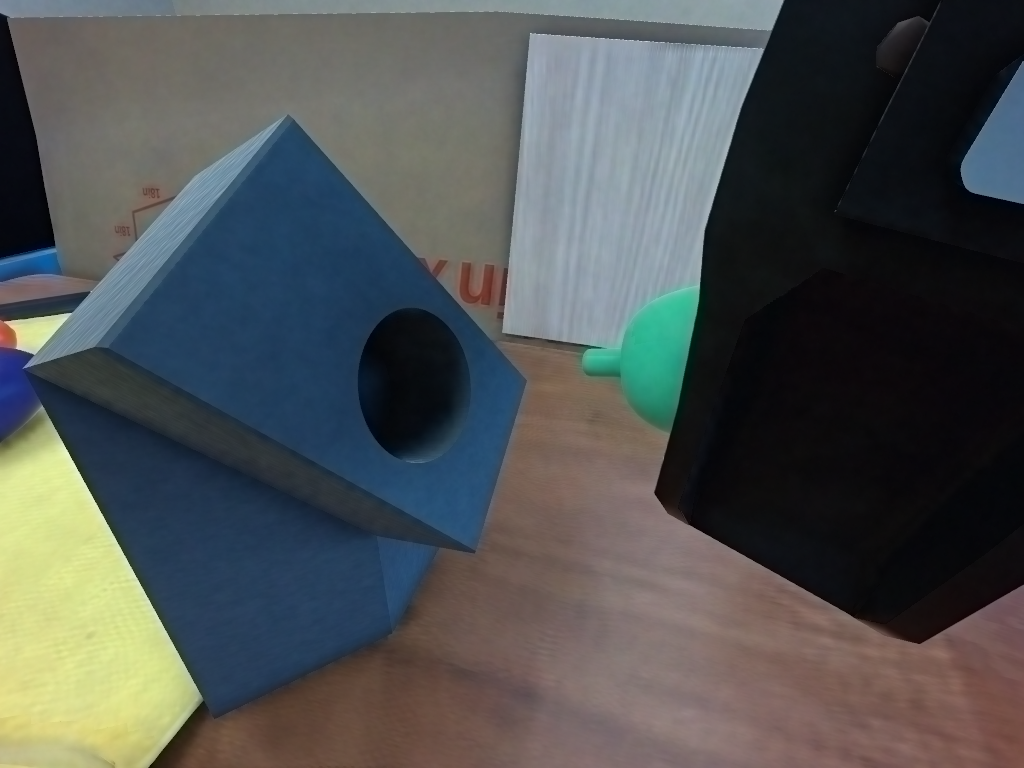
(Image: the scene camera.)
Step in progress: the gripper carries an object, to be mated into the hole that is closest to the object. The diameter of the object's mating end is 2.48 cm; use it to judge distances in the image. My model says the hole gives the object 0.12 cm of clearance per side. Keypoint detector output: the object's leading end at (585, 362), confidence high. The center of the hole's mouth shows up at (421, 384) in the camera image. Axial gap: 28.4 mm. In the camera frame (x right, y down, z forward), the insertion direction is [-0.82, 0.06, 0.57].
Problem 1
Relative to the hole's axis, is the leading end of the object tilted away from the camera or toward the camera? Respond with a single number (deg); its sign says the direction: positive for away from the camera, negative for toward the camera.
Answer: -6

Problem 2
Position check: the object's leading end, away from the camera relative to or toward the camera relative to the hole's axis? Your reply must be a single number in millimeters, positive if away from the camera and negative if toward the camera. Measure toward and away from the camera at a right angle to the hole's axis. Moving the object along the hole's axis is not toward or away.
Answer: 7.6

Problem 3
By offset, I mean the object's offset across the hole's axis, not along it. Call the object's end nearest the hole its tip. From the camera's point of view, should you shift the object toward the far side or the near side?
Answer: The near side
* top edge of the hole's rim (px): (414, 307)
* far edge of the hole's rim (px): (470, 380)
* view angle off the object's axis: 70°
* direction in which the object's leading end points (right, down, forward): [-0.88, -0.03, 0.47]
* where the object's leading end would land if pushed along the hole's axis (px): (449, 375)
